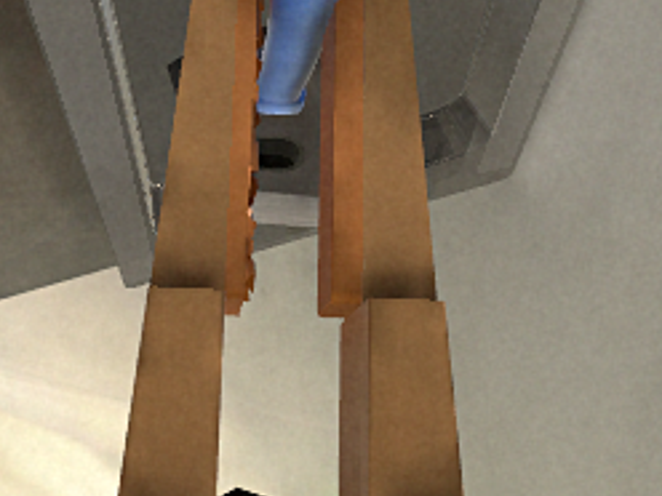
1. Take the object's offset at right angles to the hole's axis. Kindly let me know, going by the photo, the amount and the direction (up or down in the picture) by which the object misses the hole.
Down, 4 mm

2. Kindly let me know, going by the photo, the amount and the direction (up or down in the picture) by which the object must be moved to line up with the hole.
Up, 4 mm

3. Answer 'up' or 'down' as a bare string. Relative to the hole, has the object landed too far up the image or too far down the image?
down

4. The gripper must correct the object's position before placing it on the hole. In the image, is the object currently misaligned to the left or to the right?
To the left

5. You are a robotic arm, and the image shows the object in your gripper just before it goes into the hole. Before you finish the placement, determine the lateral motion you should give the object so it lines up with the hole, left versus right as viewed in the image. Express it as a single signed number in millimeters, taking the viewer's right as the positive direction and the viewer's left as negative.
+2 mm

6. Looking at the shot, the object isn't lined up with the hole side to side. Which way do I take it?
Right
